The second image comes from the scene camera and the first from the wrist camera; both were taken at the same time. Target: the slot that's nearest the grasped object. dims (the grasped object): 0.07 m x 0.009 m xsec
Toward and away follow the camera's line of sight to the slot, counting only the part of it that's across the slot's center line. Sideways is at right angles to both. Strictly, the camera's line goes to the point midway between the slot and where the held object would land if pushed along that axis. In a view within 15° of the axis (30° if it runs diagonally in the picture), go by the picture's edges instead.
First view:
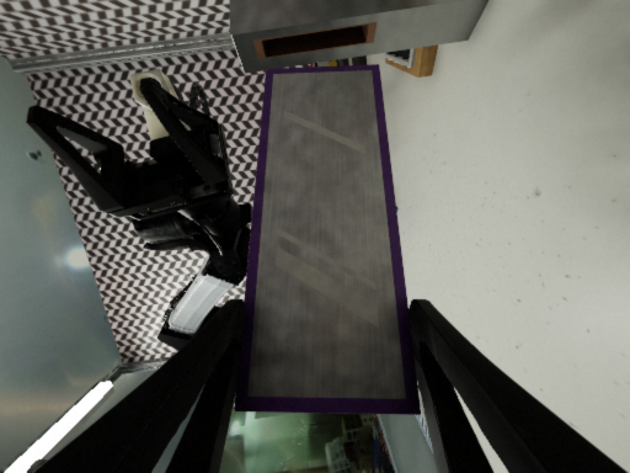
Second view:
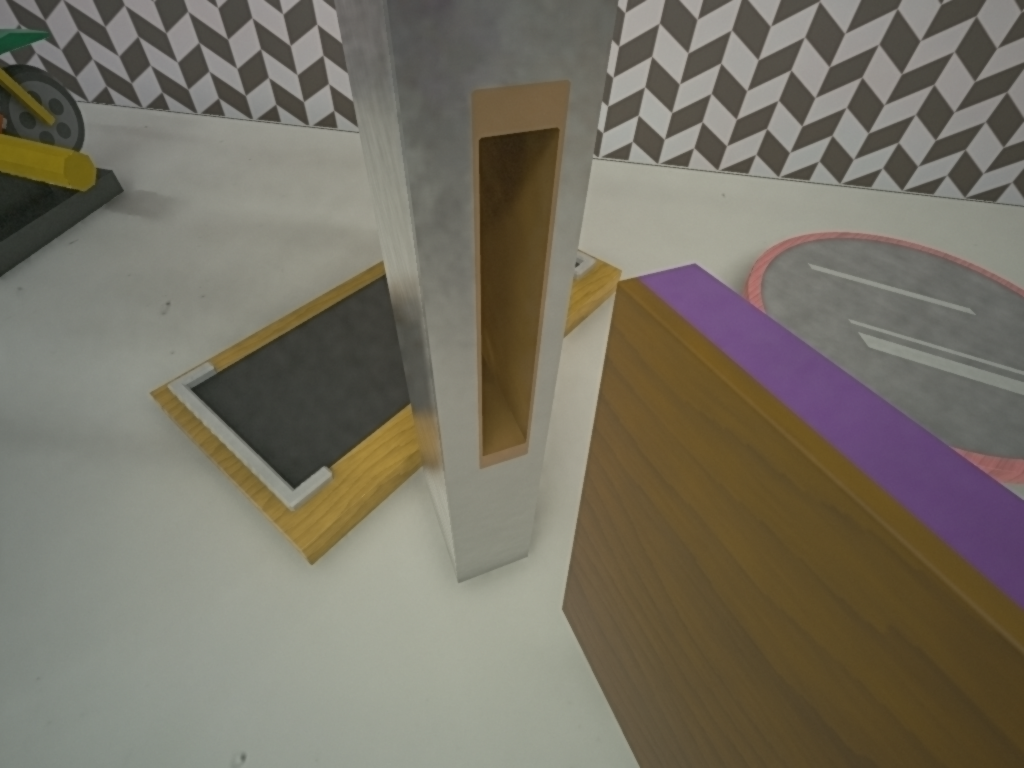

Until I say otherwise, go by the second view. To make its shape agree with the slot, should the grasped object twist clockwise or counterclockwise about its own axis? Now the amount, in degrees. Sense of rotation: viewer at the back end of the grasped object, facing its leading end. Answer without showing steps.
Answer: Counterclockwise, 1°

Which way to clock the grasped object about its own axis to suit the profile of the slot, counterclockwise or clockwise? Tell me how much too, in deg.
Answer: Counterclockwise, 1°

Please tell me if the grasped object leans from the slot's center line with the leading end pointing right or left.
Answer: Left

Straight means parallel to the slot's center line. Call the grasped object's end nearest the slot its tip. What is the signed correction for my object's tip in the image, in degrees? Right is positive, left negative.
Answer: 4°

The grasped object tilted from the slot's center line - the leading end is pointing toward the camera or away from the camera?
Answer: Away

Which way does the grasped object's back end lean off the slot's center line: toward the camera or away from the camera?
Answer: Toward

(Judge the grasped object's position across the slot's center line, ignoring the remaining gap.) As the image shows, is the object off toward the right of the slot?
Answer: Yes

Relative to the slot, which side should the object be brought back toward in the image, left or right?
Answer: Left

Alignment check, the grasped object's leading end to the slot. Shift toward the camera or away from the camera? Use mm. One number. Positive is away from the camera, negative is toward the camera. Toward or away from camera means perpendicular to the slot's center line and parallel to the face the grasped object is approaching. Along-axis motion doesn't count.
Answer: -1

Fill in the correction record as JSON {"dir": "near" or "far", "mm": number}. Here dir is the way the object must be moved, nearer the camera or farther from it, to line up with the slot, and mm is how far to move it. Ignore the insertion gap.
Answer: {"dir": "near", "mm": 1}
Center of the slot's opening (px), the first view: (315, 41)
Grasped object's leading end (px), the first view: (322, 73)
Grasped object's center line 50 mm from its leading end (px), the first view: (322, 137)
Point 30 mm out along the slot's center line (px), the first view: (321, 73)
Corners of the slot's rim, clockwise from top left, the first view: (261, 40), (368, 24), (366, 42), (265, 57)
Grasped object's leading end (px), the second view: (607, 489)
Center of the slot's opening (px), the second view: (510, 339)
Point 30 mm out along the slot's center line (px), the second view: (587, 478)
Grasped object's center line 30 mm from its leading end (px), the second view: (760, 717)
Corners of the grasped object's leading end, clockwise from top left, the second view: (615, 279), (695, 261), (602, 589), (561, 608)
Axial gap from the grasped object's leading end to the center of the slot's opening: 32 mm
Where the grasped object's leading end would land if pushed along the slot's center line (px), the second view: (519, 338)
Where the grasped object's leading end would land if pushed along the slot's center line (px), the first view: (315, 38)
